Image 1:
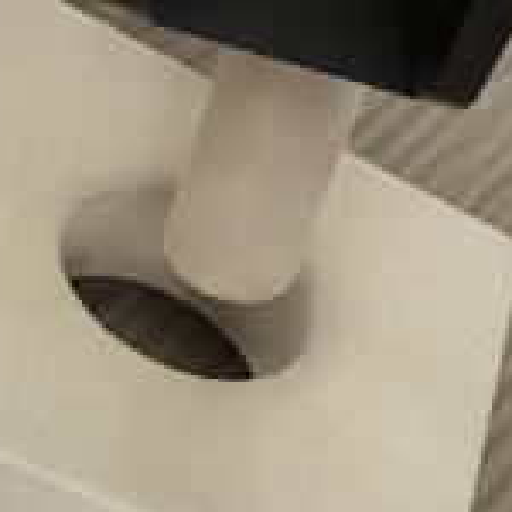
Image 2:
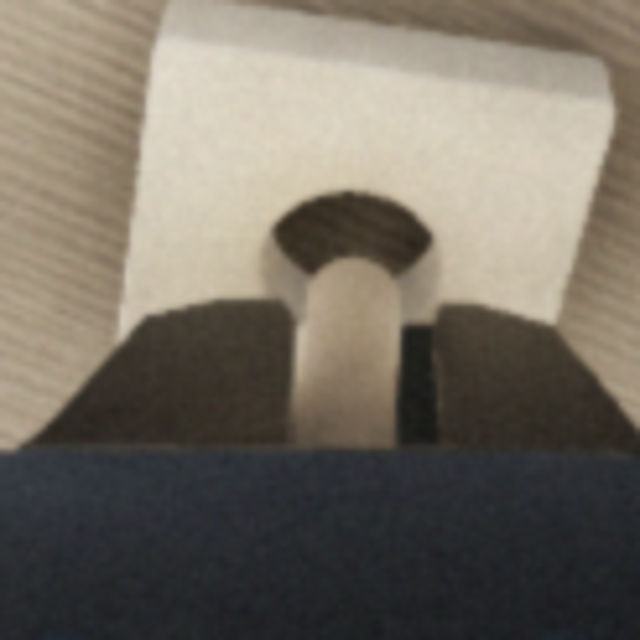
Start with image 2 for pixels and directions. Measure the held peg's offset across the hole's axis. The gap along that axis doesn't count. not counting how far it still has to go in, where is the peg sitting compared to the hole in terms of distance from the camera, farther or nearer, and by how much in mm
farther, 1.6 mm
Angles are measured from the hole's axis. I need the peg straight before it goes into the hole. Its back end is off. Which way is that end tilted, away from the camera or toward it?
Toward the camera.
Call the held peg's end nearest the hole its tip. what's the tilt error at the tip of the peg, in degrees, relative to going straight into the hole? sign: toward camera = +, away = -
-8°
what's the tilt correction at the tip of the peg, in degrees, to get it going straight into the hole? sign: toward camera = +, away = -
+8°
